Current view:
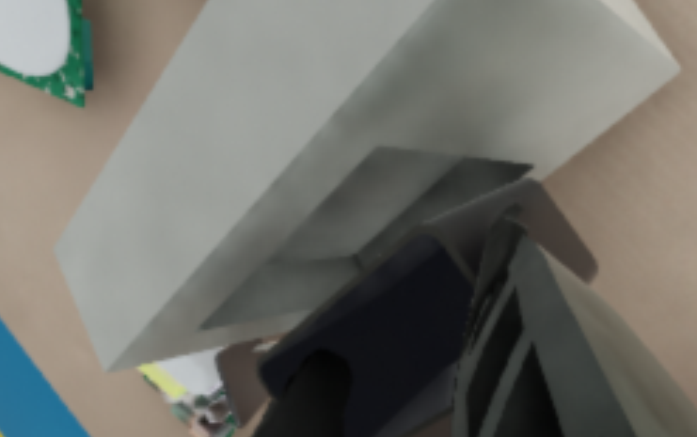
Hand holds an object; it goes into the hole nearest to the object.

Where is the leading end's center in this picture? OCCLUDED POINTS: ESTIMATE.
[398, 262]

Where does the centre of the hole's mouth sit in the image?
[375, 243]

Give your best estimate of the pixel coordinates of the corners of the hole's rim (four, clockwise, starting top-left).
[377, 145], [537, 165], [375, 296], [193, 332]

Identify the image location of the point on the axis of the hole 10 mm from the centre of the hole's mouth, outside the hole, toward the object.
[397, 283]

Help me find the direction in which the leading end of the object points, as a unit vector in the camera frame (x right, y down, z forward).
[-0.58, -0.81, -0.01]

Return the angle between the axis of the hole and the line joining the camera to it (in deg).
71°

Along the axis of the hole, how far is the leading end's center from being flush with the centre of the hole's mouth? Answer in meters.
0.0060 m

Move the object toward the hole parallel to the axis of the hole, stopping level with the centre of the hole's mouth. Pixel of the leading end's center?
[385, 238]

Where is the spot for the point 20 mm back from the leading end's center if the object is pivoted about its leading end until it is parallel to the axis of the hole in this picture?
[443, 344]

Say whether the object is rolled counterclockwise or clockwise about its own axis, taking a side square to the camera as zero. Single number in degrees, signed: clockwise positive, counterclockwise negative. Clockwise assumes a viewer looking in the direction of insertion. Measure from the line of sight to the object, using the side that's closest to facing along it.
-35

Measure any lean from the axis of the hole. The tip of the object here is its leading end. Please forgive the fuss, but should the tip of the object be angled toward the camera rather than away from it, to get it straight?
No

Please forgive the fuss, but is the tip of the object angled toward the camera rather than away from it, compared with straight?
Yes

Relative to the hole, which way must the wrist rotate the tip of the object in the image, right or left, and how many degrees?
Right, 7 degrees

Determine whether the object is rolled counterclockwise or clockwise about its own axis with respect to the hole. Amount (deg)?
0°

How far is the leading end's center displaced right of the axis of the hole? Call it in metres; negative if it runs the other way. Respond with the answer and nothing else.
0.0023

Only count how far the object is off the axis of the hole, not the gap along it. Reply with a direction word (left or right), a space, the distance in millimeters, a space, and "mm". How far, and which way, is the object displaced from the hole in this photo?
right 2.3 mm

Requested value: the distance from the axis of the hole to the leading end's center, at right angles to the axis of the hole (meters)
0.0023 m
